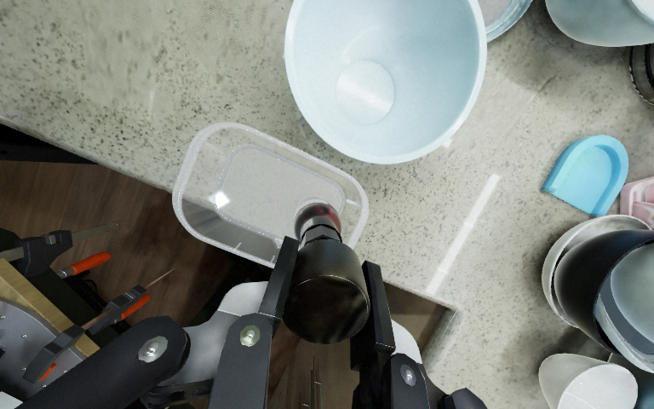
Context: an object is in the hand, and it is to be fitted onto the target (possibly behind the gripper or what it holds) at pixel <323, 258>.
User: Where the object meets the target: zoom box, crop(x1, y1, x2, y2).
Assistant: crop(280, 200, 410, 330)
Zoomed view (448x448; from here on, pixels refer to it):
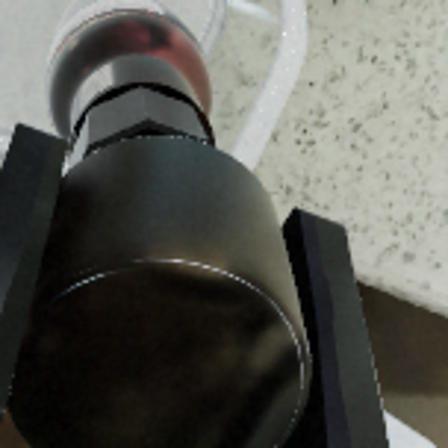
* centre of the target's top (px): (149, 201)
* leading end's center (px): (158, 241)
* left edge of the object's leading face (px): (39, 254)
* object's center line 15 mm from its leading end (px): (157, 319)
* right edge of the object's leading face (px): (280, 227)
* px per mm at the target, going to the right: 5.8
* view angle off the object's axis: 37°
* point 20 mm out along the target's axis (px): (158, 258)
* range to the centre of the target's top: 12.4 cm
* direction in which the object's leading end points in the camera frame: [0.00, -0.33, 0.95]
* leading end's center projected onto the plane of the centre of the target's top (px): (148, 183)
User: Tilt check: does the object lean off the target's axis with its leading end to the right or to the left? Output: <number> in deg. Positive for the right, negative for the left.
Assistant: 6
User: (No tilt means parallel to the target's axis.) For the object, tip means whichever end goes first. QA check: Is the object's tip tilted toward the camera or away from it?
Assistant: The tip is tilted 10° toward the camera.
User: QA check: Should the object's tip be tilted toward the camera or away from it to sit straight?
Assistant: The tip should be tilted 10° away from the camera.
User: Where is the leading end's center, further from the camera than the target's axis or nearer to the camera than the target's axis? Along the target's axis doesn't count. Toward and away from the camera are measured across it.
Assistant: nearer
